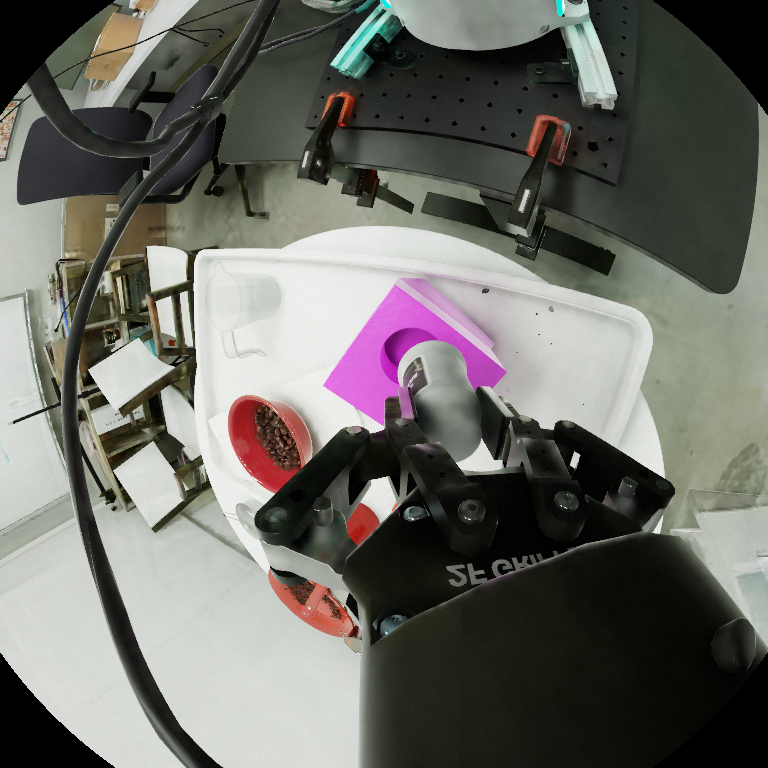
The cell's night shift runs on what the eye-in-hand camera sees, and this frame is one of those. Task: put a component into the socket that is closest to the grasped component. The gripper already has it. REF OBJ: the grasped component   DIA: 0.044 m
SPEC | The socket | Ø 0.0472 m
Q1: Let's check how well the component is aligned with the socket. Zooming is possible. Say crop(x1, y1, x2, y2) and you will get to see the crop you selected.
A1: crop(350, 280, 540, 470)
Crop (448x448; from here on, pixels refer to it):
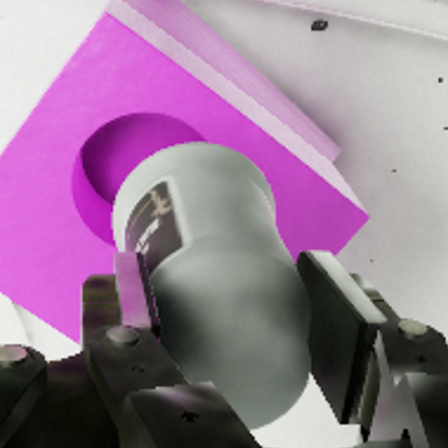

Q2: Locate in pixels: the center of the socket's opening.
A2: (146, 185)

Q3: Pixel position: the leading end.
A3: (193, 216)

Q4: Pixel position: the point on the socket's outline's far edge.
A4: (151, 253)

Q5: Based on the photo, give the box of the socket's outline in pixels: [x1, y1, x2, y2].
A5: [71, 112, 220, 253]

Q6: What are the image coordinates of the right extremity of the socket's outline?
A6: (221, 180)

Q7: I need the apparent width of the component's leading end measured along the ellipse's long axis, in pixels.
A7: 162 px

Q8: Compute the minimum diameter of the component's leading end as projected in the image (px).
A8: 142 px

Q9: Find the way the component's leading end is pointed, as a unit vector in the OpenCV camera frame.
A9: [-0.01, -0.50, 0.87]

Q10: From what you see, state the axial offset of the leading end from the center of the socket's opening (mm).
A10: 34.7 mm

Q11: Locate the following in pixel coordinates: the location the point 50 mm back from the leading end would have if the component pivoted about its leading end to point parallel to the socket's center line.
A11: (205, 303)

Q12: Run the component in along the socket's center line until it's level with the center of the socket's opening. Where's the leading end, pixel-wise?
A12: (187, 175)

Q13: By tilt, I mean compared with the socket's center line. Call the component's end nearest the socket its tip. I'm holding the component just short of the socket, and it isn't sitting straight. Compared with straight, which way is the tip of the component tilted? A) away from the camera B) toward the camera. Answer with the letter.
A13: B

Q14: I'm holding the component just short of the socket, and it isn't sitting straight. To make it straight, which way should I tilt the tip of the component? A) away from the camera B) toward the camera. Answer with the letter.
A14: A

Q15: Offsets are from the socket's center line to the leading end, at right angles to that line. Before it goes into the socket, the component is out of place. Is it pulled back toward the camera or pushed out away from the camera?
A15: Pulled back

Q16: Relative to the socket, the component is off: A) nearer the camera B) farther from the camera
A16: A

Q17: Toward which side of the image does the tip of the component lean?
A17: Left
